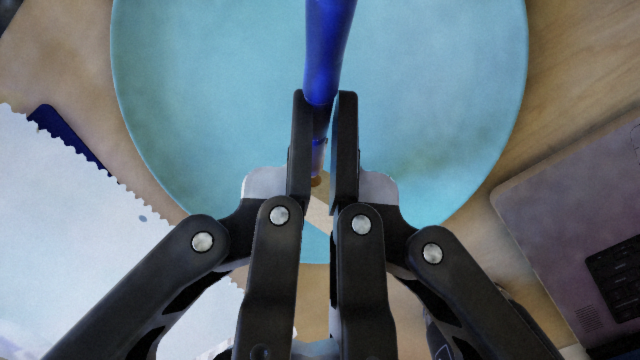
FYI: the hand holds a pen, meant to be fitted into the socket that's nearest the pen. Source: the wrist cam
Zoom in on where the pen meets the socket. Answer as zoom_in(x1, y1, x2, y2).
zoom_in(260, 110, 360, 210)
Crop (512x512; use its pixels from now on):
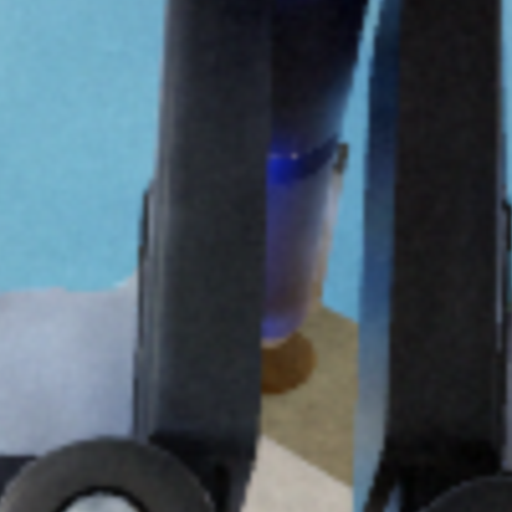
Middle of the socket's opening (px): [267, 358]
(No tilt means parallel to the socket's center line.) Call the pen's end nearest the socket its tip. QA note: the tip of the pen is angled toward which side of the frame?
Left
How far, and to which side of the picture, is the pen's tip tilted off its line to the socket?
2° to the left
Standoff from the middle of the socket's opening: 6 mm
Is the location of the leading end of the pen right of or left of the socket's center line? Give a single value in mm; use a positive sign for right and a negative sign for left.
0
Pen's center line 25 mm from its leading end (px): [273, 247]
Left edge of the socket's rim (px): [218, 358]
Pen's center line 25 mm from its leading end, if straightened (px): [266, 156]
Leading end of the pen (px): [265, 322]
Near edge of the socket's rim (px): [267, 395]
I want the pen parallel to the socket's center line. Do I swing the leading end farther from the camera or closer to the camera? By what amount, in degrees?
26 degrees closer
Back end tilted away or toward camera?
toward
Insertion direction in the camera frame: [-0.02, 0.68, 0.74]
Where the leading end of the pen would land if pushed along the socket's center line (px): [265, 358]
